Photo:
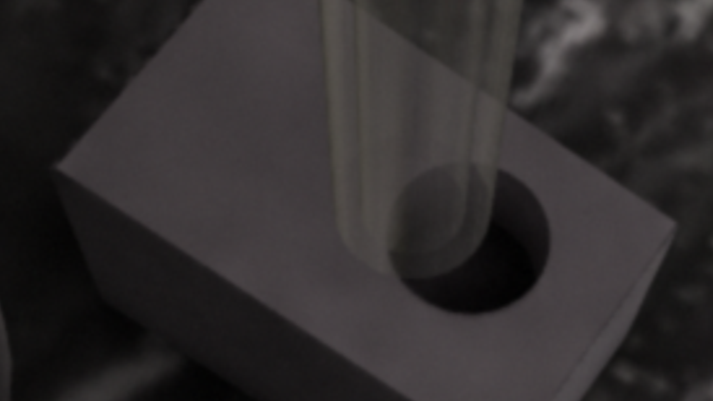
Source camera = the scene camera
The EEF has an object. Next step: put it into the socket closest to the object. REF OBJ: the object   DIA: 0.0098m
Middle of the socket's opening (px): (469,237)
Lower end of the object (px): (412,206)
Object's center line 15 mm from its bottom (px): (416,123)
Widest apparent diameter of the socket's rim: 165 px
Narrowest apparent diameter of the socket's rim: 151 px
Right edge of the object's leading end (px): (490,217)
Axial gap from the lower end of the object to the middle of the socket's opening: 10.4 mm
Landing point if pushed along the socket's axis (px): (408,253)
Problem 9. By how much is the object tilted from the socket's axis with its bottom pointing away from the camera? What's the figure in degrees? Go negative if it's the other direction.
-0.2
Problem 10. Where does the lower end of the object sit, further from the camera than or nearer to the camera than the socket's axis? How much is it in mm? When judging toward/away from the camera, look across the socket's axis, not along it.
Nearer, 1.8 mm
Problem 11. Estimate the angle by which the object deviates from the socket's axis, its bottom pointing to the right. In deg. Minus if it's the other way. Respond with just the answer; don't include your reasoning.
0.8
